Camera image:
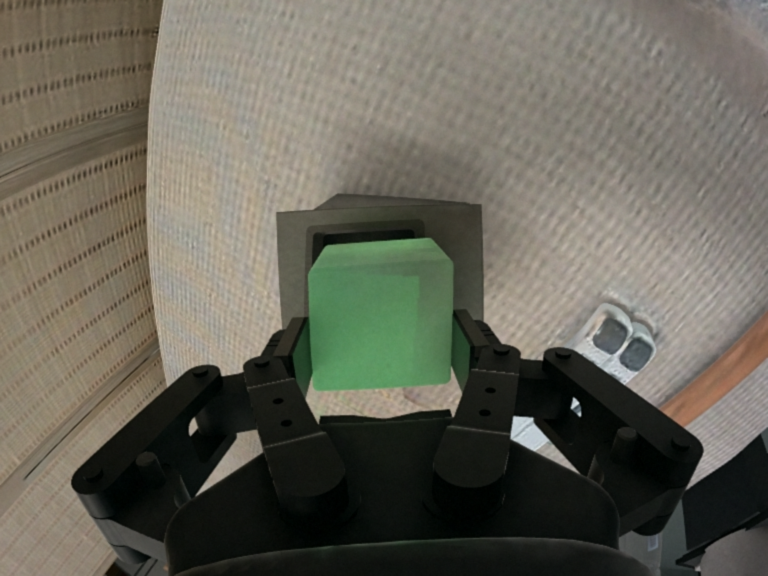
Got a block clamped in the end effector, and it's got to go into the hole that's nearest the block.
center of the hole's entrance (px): (362, 279)
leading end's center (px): (377, 292)
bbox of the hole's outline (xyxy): [306, 226, 419, 331]
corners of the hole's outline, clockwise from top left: (306, 231), (416, 226), (419, 329), (311, 331)
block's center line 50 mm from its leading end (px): (380, 331)
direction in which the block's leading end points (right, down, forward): [-0.04, -0.29, 0.96]

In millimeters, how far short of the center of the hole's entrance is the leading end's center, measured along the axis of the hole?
Hard to tell from nearly end-on: probably 0 to 14 mm. A look from the side would help.
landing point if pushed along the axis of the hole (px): (378, 290)
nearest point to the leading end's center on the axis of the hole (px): (361, 281)

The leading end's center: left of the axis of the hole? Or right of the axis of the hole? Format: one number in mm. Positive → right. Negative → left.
+8.0

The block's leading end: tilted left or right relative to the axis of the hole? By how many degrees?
left, 4.0 deg

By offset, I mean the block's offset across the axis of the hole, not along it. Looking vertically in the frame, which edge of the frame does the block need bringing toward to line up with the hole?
The top edge

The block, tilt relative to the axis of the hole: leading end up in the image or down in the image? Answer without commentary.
up
